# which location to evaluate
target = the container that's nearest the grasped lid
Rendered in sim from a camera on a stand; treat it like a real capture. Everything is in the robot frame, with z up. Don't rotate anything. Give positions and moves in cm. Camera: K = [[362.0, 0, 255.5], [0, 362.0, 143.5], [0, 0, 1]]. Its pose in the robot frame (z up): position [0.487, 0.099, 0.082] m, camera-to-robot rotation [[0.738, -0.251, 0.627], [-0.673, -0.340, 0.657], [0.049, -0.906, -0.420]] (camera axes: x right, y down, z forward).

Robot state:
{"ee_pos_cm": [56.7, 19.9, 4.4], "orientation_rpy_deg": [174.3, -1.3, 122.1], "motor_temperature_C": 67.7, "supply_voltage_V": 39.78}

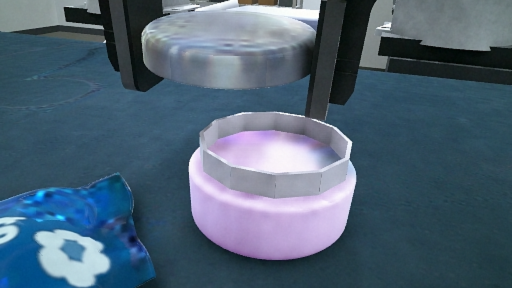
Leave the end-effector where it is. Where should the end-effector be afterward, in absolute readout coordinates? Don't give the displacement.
[56.7, 19.9, 4.4]
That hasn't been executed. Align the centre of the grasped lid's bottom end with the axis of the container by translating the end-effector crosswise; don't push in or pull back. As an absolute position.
[57.2, 17.9, 4.4]
